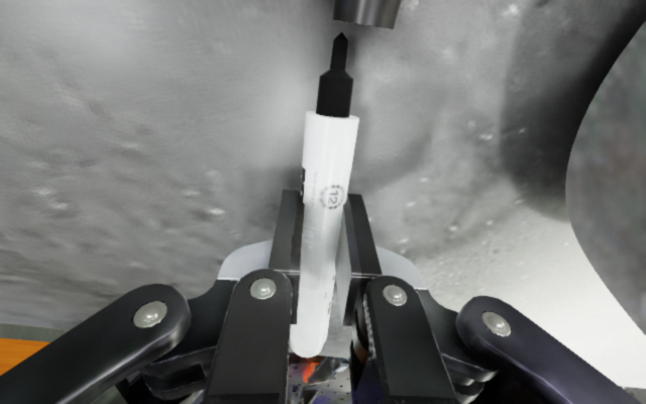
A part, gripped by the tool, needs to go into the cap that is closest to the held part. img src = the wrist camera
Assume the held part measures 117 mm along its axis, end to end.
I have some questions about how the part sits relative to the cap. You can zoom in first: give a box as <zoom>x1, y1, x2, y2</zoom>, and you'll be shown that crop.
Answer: <zoom>230, 0, 420, 190</zoom>
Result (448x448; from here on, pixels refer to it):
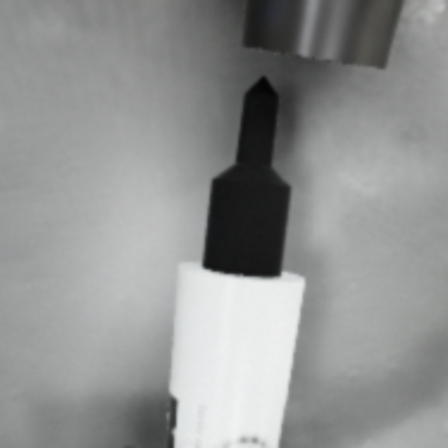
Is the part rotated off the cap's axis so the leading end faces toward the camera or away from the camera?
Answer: away
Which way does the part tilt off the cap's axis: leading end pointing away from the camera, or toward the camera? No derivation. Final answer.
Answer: away
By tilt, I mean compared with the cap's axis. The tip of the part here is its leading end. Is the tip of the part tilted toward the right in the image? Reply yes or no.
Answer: no
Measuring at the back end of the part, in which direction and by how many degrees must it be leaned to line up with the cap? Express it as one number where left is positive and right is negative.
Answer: +2°
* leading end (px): (264, 74)
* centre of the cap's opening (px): (313, 58)
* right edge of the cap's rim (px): (361, 66)
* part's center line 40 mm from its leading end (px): (225, 416)
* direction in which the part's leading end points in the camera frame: [0.10, -0.91, -0.41]
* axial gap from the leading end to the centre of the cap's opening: 2 mm
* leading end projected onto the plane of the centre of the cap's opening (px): (267, 51)
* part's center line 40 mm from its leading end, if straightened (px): (217, 396)
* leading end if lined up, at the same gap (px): (309, 82)
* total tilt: 10°
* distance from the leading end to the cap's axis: 5 mm
